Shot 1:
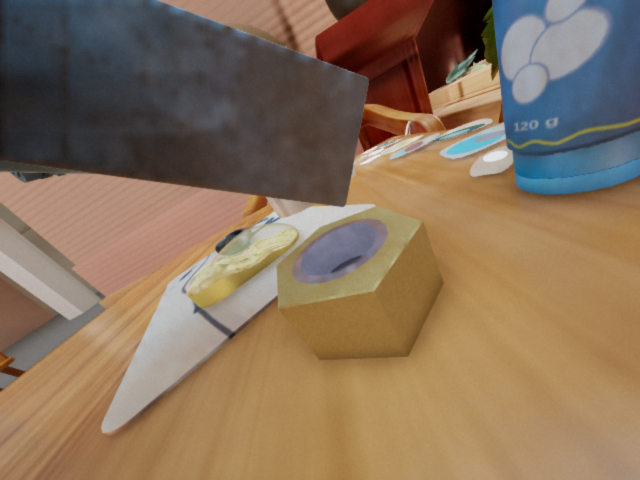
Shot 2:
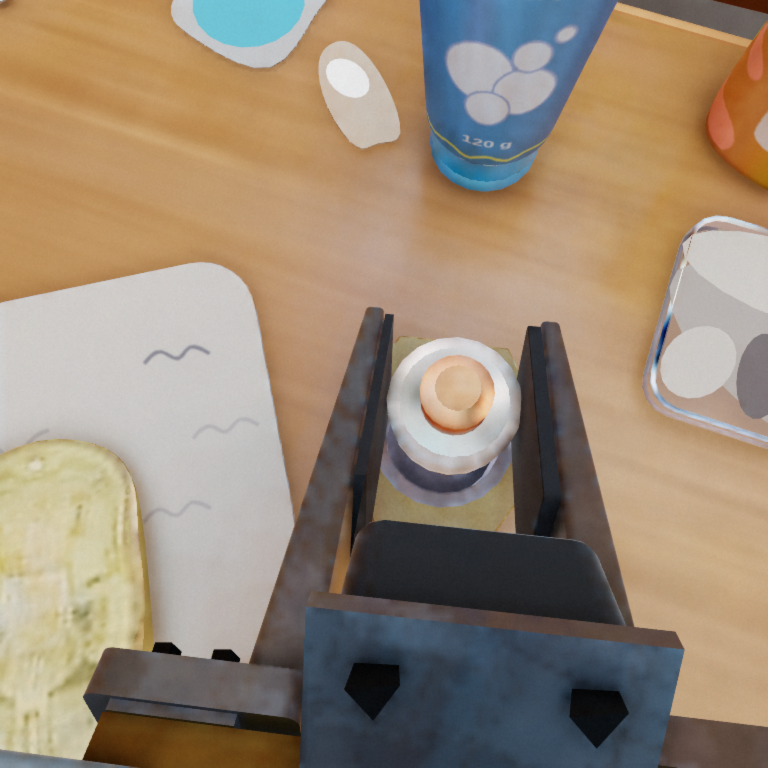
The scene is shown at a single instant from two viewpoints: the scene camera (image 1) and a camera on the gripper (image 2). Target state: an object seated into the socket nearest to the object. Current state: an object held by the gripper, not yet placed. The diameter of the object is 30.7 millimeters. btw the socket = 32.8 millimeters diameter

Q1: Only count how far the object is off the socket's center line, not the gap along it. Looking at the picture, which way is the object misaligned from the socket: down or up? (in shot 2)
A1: Up

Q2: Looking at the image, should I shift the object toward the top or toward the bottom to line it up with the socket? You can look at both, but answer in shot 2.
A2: Shift it toward the bottom of the image.

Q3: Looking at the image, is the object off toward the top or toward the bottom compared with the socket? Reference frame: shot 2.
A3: It's off toward the top of the image.

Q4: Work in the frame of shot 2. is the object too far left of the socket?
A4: no

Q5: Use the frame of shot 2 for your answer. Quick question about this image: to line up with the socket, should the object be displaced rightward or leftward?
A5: It should be displaced leftward.

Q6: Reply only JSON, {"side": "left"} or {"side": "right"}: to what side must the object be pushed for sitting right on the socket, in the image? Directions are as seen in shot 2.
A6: {"side": "left"}

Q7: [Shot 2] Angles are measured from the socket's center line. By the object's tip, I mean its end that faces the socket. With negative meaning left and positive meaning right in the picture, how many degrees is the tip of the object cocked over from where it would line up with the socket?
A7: 2°

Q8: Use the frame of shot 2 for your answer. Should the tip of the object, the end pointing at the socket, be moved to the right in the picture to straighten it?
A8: No
